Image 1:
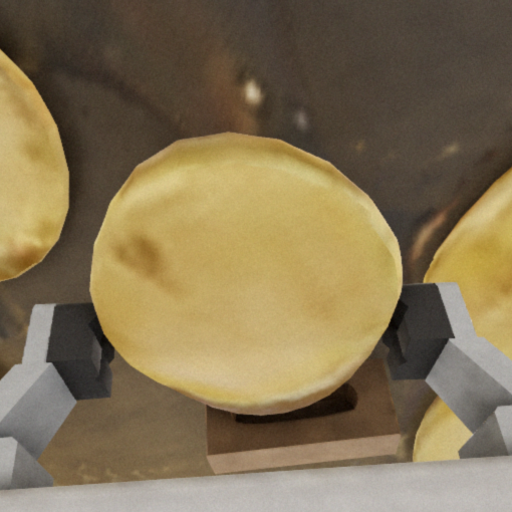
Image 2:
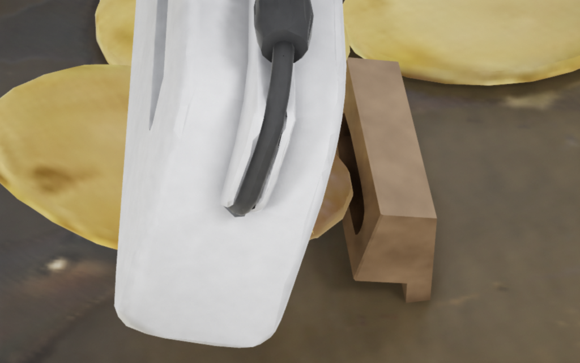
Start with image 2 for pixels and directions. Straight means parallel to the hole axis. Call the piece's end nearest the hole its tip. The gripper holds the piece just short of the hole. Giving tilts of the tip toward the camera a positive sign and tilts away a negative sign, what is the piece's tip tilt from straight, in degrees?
-4°
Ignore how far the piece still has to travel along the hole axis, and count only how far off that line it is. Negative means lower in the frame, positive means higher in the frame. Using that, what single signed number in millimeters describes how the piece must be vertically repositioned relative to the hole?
+4.7 mm
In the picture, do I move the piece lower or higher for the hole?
Move it higher in the picture.
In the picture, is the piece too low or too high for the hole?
It's too low in the picture.
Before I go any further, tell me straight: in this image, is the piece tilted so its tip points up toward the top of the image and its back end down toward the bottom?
No
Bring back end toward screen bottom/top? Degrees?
Toward screen bottom, 4°
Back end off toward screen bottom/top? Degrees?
Toward screen top, 4°
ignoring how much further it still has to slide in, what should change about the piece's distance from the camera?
make it farther
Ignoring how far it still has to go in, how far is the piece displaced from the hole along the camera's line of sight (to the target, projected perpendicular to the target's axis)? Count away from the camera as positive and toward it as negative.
-5.4 mm
